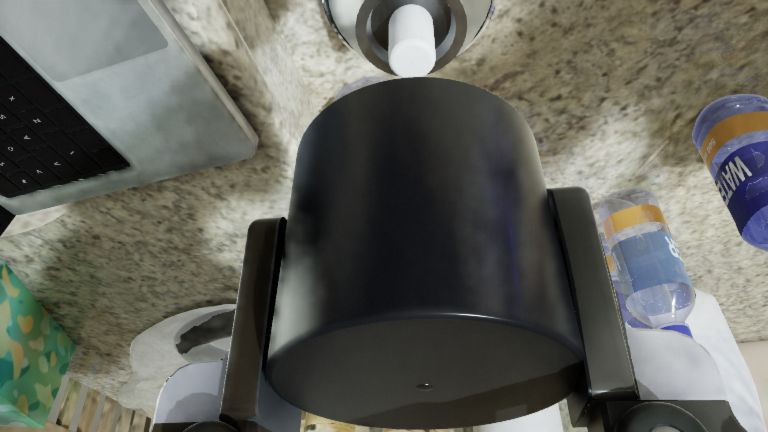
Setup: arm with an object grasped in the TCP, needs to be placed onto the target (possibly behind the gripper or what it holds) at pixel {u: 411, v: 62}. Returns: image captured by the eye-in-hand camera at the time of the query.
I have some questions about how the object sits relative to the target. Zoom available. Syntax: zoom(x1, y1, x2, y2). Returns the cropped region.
zoom(240, 0, 650, 410)
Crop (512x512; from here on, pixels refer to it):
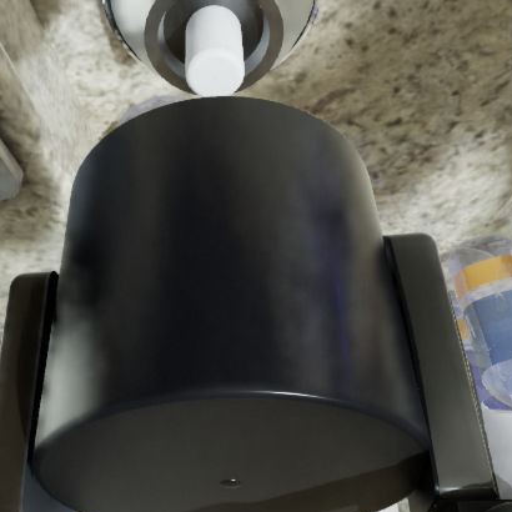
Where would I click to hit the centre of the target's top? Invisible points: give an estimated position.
(214, 78)
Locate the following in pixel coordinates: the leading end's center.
(219, 215)
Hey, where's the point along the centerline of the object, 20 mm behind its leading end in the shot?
(222, 311)
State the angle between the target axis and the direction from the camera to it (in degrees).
35
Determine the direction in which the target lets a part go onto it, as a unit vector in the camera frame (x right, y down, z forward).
[0.01, -0.78, 0.62]
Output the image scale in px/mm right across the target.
5.0
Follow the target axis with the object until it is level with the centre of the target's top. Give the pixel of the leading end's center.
(215, 93)
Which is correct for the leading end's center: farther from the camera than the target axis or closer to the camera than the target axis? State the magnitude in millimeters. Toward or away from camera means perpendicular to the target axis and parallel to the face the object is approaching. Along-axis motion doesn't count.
3.8 mm farther
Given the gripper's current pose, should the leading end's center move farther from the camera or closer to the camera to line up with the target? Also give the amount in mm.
3.8 mm closer
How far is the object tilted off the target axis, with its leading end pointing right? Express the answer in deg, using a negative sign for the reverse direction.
0
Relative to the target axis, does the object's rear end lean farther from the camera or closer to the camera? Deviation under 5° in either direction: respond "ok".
ok
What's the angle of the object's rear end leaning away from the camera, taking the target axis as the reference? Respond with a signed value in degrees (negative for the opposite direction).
1
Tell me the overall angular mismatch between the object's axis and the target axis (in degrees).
1
